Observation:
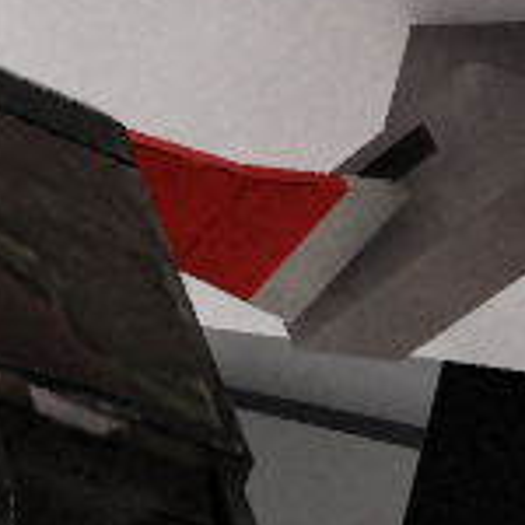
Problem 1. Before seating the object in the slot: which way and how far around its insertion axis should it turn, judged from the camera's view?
clockwise 11.1°

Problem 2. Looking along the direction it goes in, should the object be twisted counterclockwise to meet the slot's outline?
No.

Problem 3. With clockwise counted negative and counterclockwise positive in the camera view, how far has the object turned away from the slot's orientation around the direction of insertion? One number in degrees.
+11.1°

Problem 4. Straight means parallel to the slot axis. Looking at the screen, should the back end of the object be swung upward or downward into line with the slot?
downward

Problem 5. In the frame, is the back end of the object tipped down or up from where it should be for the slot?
up

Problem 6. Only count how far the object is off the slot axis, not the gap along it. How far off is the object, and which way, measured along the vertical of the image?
9.3 mm toward the bottom

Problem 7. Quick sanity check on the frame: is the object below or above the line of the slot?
Below

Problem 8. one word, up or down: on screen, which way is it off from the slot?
down
